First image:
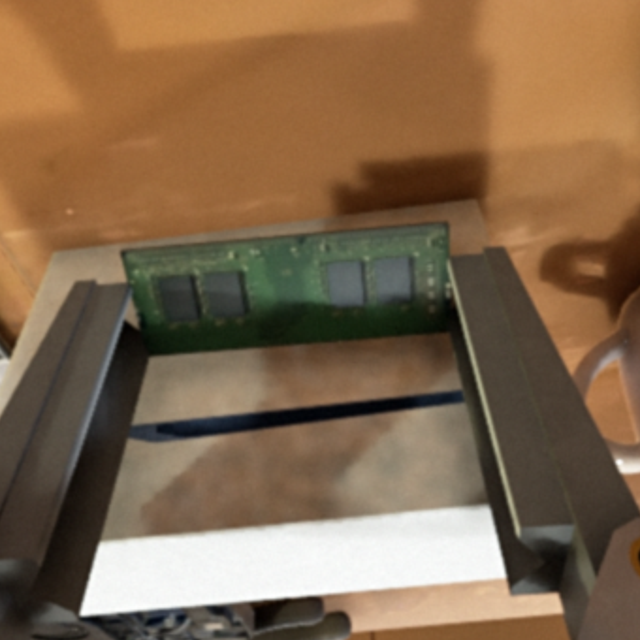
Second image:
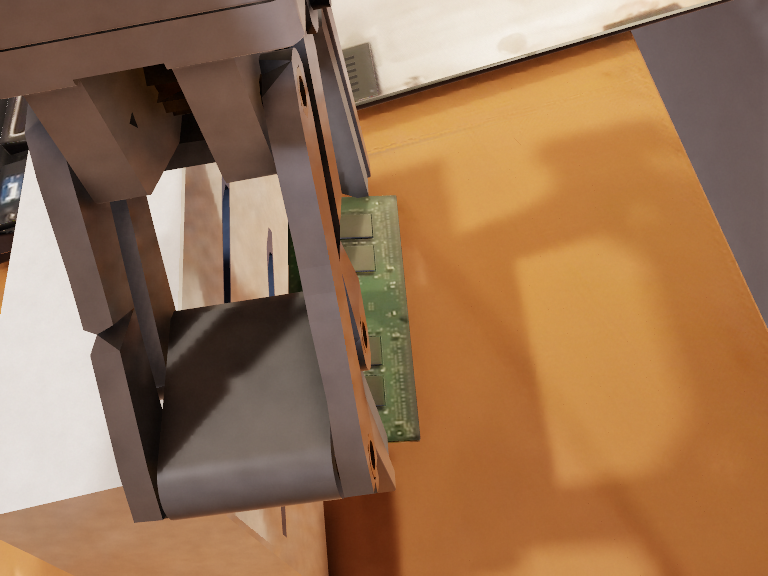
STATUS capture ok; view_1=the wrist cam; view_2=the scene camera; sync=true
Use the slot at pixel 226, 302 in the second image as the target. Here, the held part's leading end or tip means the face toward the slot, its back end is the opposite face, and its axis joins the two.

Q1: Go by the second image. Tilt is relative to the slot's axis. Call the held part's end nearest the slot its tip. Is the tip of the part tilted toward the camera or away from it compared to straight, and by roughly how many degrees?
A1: Toward the camera, 12.2°
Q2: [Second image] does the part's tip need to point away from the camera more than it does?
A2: yes
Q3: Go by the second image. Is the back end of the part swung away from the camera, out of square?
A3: Yes
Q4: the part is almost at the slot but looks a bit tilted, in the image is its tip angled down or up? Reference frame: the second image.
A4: its tip is angled up.
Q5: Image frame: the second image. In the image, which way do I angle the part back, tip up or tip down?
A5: Tip down
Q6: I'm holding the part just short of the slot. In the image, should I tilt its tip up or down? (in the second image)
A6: Down
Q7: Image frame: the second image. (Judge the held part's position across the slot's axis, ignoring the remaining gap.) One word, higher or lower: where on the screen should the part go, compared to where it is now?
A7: higher
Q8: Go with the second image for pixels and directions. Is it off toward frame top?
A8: No
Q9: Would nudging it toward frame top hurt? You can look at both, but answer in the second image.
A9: No
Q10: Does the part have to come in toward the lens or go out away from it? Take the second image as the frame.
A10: in
